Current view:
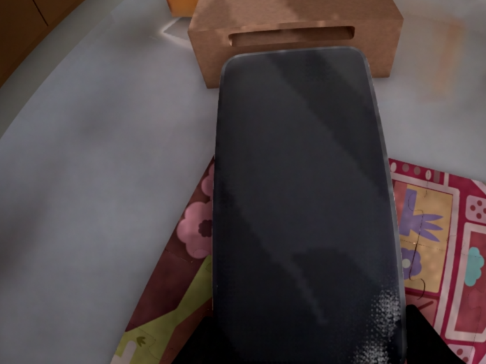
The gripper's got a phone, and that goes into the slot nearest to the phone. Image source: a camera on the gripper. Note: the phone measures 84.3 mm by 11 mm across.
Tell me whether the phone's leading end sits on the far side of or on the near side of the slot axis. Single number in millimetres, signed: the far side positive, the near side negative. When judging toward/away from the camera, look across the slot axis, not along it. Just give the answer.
-6
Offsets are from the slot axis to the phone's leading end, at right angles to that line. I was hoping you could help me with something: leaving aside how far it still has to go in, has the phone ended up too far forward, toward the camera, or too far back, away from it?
forward
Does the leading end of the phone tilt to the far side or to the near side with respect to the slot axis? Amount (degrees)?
near side, 9.8°
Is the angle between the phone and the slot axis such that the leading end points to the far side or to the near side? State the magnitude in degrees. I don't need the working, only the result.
near side, 9.8°
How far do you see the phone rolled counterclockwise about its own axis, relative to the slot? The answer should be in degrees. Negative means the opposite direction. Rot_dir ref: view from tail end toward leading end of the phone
1.8
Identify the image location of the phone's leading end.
[293, 53]
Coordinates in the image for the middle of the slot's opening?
[292, 35]
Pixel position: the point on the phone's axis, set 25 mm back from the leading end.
[295, 88]
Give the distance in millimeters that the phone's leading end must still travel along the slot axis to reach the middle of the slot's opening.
26 mm
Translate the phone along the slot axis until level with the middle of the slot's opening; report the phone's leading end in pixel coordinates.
[290, 27]
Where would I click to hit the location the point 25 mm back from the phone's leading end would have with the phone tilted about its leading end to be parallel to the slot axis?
[295, 83]
